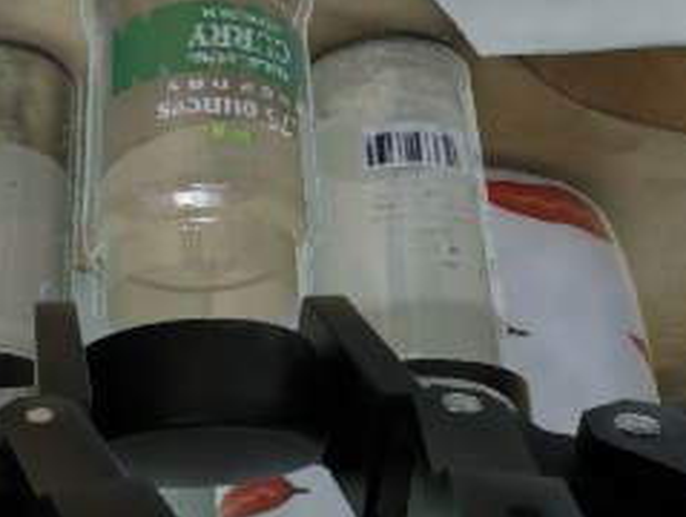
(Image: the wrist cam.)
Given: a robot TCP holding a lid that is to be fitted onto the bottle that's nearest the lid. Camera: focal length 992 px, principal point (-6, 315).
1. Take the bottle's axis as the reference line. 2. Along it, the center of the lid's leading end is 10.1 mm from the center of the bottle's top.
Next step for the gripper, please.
Tilt the lid's tail end 4 degrees to the left, pivoting on its leading end. Shift the lid 2.0 mm to the right and 1.5 mm away from the viewer. Then guide it straight on.

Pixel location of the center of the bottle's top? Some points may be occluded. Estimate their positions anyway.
(200, 312)

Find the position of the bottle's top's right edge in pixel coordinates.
(313, 310)

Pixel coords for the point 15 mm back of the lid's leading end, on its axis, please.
(196, 451)

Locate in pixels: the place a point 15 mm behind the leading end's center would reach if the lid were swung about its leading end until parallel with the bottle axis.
(190, 450)

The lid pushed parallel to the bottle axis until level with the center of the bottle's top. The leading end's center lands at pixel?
(188, 309)
